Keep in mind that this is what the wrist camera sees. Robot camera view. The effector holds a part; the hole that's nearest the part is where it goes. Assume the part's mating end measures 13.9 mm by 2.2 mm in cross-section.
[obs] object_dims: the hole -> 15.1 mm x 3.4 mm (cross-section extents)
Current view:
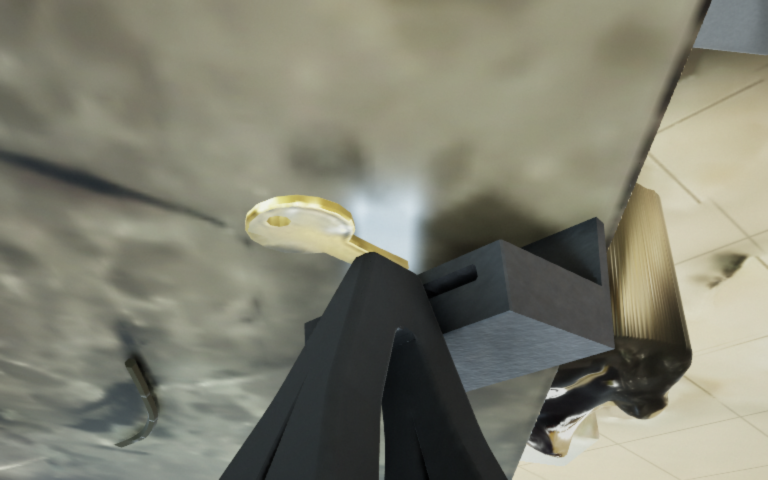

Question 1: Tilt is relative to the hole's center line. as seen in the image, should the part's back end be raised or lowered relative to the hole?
it should be lowered.
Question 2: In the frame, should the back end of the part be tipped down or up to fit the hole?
down
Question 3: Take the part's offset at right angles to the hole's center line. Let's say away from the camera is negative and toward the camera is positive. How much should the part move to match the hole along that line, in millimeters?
+9 mm
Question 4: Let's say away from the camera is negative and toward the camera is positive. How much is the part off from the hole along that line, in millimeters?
-9 mm
